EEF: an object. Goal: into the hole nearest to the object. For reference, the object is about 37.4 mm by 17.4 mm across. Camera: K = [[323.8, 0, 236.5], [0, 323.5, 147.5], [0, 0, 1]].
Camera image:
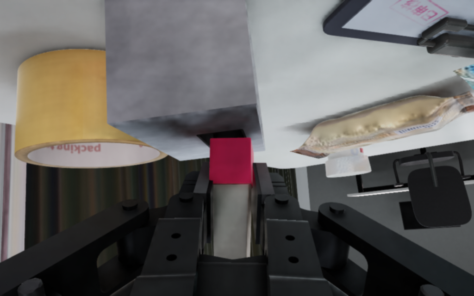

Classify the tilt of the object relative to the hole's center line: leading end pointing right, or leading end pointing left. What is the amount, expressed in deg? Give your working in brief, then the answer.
Leading end at (234, 146)
30 mm back along its center line: (234, 210)
If it were straight, that would be at (240, 210)
The difference has a component of 6.6 px left
At about 2.18 px/mm, that's 6.6 / 2.18 = 3.0 mm
Its back end leans asin(3.0 / 30) = 6° that way, so its leading end points right
So: right, 6°
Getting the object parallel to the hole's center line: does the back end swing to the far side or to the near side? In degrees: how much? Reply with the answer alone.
0°
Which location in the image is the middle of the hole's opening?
(226, 141)
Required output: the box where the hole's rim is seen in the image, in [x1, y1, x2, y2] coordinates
[198, 130, 248, 150]
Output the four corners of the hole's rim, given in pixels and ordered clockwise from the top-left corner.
(198, 135), (241, 130), (248, 146), (214, 150)
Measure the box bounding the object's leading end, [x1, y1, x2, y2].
[209, 137, 253, 153]
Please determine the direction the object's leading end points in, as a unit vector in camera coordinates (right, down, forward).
[0.00, -0.98, 0.20]
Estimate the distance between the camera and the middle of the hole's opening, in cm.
16.9 cm
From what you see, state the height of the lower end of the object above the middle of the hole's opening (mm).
5.7 mm
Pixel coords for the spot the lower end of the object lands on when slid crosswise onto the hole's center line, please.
(227, 152)
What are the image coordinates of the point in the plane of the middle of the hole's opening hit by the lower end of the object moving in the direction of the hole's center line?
(233, 135)
